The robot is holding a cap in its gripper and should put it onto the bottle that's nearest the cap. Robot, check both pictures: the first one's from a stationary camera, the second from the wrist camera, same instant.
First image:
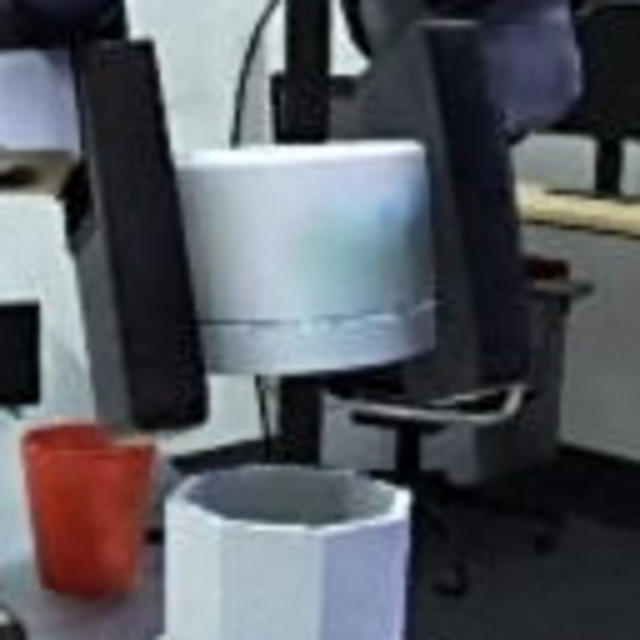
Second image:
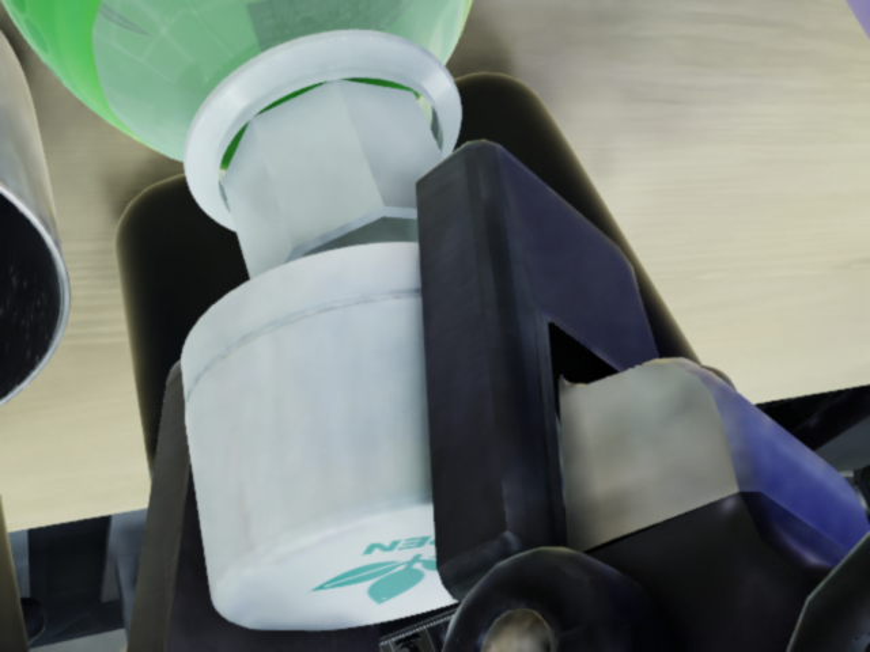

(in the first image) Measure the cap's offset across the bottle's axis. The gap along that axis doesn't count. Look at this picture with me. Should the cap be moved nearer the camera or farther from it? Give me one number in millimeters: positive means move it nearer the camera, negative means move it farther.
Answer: +12.2 mm

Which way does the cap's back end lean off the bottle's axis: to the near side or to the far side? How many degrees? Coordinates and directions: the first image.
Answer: Far side, 1°

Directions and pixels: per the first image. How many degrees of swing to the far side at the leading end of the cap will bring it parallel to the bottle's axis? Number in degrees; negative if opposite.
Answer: 1

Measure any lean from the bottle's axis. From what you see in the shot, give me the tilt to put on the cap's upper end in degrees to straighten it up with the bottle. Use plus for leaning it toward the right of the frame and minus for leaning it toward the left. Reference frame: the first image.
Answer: 5°

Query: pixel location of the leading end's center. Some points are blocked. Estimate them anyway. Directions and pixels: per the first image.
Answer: [292, 350]

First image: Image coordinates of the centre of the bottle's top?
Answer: [291, 496]

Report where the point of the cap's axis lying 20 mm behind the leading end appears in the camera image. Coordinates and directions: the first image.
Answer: [278, 157]

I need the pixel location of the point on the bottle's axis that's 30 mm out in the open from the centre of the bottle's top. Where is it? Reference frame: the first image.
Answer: [298, 187]

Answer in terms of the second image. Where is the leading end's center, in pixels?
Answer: [353, 341]

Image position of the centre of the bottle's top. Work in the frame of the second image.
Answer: [377, 283]

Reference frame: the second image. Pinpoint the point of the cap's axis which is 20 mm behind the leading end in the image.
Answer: [403, 562]

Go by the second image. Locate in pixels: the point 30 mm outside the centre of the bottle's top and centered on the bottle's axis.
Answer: [476, 551]

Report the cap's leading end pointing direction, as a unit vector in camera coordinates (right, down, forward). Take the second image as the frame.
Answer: [-0.23, -0.84, 0.48]

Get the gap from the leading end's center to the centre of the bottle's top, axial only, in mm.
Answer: 12.3 mm

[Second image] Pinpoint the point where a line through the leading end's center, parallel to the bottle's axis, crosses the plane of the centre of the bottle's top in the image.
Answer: [316, 233]

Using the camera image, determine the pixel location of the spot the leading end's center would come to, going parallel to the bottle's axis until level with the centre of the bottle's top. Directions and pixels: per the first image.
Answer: [289, 464]
